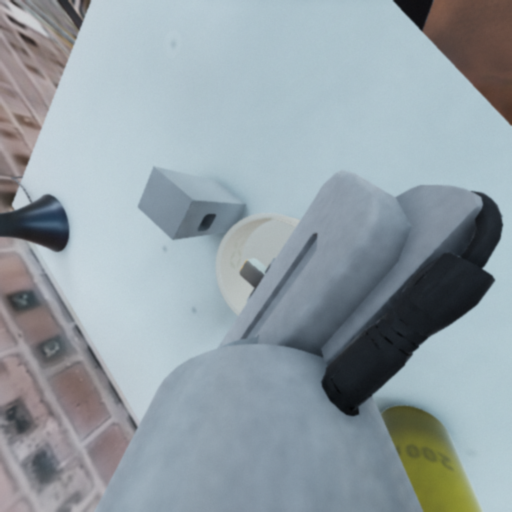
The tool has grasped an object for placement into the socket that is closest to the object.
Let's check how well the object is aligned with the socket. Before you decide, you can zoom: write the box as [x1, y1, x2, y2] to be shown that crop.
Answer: [170, 190, 290, 310]
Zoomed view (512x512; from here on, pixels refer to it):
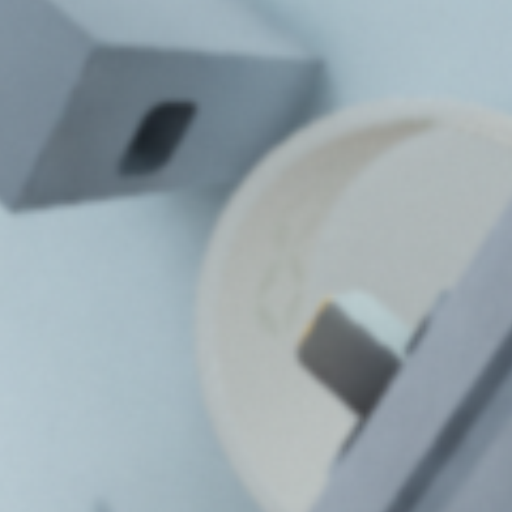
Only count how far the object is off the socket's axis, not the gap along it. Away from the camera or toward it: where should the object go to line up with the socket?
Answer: Toward it
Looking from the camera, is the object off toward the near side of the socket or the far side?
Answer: Far side
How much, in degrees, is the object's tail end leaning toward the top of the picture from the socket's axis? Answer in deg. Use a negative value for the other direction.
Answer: 1
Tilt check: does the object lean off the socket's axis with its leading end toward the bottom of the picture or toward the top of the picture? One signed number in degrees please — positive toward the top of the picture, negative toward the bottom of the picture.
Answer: -1
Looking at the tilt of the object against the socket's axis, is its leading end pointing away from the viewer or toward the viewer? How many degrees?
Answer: 8 degrees away
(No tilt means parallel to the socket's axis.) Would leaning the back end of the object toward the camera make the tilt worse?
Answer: Yes
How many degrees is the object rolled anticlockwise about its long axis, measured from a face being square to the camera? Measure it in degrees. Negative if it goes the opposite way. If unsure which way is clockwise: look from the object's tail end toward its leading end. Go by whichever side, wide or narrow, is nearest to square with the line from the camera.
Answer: 26
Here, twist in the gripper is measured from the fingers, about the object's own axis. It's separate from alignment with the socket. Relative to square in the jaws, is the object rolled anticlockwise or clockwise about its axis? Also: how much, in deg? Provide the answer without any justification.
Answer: 0 degrees
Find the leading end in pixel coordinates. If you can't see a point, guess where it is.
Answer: (323, 319)
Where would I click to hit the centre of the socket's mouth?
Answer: (157, 139)
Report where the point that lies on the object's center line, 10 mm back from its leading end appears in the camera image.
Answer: (357, 348)
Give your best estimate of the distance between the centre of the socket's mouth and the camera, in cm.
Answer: 21.2 cm
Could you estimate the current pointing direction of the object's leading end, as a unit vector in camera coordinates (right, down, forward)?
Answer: [-0.73, -0.60, 0.34]
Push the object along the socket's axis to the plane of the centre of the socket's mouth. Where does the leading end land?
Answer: (160, 176)
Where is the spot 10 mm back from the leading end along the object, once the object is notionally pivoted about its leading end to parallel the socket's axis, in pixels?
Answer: (357, 349)
